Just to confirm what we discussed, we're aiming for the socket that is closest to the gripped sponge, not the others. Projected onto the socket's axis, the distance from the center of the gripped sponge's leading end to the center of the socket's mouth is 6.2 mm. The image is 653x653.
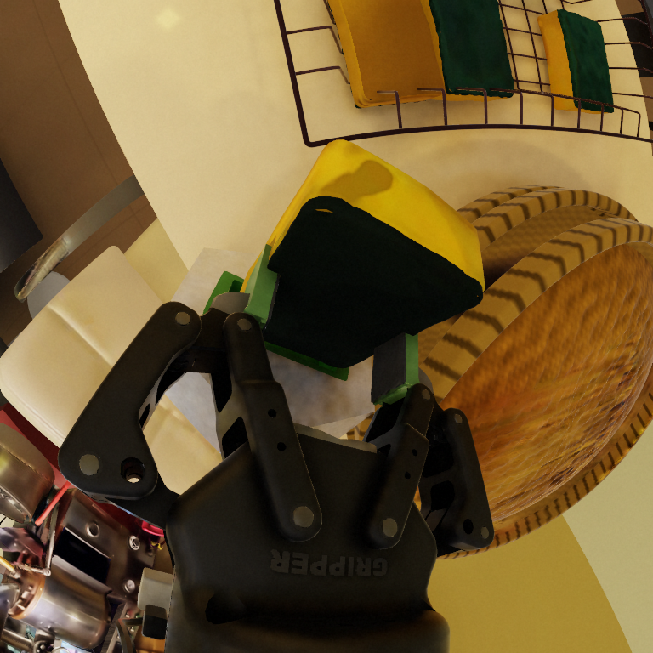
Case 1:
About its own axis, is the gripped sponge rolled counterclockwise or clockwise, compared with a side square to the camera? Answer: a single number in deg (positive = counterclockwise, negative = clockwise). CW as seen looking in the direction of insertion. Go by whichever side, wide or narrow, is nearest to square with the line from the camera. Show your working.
Across its leading end, its midline runs from (241, 300) to (343, 342)
Square to the camera, that would run from (256, 280) to (333, 364)
So it's rolled about 28° counterclockwise
=> 28
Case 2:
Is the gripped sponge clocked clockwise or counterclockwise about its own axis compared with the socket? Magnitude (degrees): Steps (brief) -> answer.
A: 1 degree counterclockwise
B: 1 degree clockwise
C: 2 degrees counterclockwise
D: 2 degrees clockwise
Across its leading end, its midline runs from (241, 300) to (343, 342)
Matched to the socket, that would run from (242, 299) to (343, 344)
So it's rolled about 2° counterclockwise
=> C
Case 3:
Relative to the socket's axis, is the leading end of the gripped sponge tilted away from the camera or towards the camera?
Away
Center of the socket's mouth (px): (283, 324)
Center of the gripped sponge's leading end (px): (294, 322)
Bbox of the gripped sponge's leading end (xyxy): [239, 278, 347, 365]
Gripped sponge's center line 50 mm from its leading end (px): (336, 284)
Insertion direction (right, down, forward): [-0.50, 0.62, 0.60]
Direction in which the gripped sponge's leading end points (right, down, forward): [-0.46, 0.34, 0.82]
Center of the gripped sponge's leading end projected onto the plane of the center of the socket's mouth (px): (290, 329)
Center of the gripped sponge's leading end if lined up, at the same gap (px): (287, 317)
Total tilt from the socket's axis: 21 degrees
